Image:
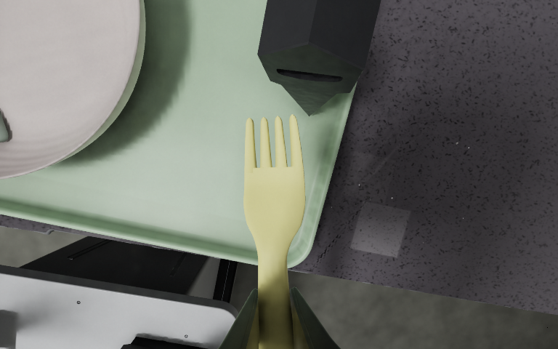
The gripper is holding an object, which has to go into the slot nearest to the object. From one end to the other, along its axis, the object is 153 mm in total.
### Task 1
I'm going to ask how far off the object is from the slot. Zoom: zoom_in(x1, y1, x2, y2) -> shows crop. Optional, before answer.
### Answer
zoom_in(130, 0, 460, 330)
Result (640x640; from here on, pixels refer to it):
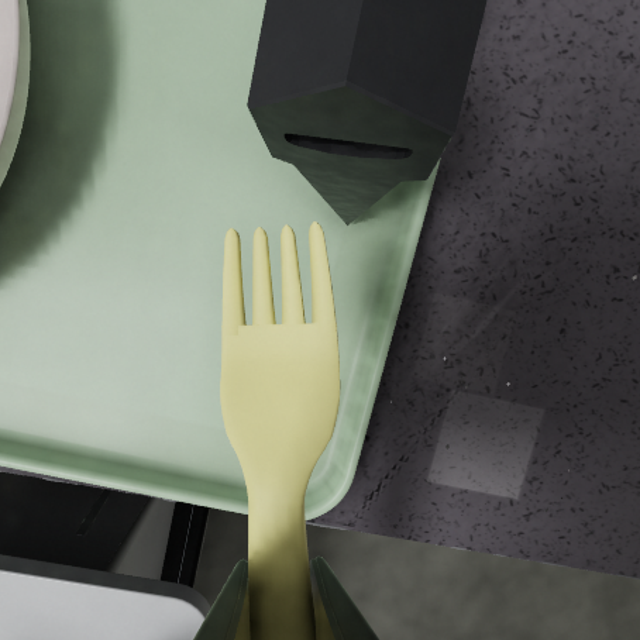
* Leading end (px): (273, 226)
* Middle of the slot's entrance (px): (346, 148)
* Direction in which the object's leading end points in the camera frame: [-0.04, -0.99, -0.12]
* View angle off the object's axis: 80 deg
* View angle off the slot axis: 67 deg
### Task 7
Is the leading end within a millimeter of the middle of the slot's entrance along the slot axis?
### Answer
No
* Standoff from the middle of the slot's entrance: 21 mm
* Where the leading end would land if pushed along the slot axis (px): (294, 122)
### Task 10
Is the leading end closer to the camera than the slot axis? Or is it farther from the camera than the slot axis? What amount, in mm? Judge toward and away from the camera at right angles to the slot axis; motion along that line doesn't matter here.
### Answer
Closer, 7 mm
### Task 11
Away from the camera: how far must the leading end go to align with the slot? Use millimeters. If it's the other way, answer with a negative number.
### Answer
7
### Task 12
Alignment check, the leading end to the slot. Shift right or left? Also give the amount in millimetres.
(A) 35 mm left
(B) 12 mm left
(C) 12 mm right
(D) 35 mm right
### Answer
C
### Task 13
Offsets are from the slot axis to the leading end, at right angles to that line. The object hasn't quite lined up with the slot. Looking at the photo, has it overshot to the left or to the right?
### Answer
It has overshot to the left.
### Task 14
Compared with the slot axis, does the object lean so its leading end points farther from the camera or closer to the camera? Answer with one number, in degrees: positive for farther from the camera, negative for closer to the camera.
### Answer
-1
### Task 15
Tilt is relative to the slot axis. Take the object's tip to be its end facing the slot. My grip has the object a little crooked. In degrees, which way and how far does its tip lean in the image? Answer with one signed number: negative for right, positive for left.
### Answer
14°
